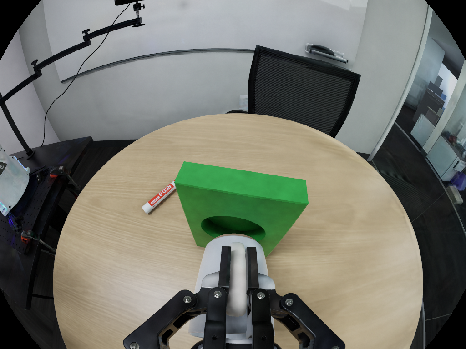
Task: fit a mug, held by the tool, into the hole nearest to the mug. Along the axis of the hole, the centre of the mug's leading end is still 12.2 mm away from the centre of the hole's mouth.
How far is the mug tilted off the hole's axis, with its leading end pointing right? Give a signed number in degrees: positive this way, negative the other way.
-6.3
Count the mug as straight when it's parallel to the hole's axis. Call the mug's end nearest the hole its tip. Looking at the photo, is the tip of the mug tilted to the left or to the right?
To the left.
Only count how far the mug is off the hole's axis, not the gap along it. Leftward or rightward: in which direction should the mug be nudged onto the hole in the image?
Leftward
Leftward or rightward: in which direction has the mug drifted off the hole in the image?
Rightward
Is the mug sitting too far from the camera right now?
Yes
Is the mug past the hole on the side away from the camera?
Yes
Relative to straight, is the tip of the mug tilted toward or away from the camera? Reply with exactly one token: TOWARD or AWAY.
AWAY
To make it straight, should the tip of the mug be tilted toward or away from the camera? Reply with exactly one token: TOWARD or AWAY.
TOWARD
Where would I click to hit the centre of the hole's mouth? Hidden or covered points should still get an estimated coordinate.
(232, 231)
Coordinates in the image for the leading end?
(234, 248)
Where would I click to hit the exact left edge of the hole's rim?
(200, 226)
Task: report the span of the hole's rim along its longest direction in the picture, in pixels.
65 px
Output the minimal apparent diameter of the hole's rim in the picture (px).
26 px
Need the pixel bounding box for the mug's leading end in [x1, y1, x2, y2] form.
[209, 233, 259, 261]
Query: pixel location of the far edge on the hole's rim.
(231, 242)
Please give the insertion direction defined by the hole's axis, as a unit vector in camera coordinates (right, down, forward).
[0.16, -0.74, 0.66]
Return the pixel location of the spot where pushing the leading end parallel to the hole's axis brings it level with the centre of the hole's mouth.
(235, 240)
